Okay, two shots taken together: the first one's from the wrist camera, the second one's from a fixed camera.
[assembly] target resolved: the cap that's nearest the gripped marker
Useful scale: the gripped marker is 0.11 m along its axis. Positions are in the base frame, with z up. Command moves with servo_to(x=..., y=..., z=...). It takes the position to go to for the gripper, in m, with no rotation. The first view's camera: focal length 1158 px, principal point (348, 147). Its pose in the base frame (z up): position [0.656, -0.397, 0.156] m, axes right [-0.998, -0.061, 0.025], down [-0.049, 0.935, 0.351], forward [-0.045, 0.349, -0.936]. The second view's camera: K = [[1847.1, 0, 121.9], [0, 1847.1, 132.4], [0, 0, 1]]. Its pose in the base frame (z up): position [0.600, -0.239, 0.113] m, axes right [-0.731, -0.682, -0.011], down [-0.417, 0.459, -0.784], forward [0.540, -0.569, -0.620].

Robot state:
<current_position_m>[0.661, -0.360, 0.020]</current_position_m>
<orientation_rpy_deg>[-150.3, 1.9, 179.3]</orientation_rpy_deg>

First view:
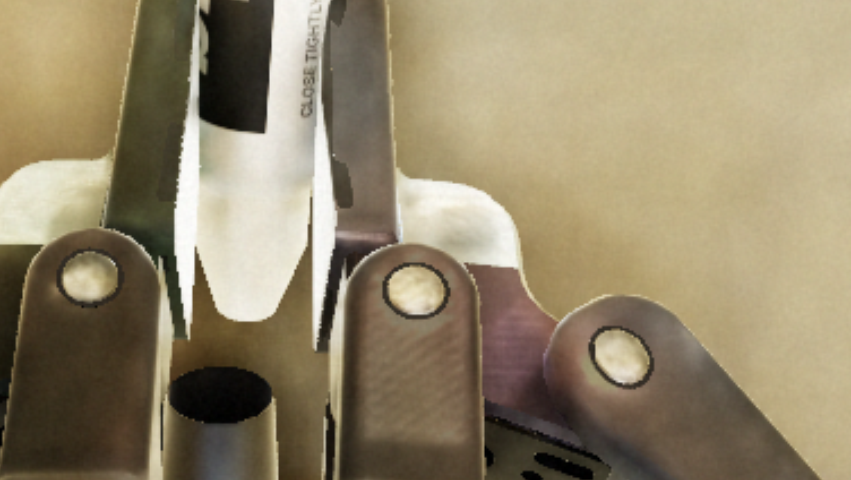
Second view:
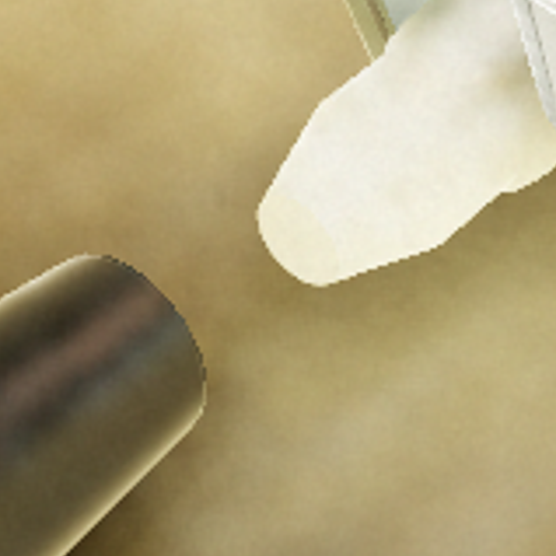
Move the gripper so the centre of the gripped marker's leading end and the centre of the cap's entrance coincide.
servo_to(x=0.664, y=-0.345, z=0.018)
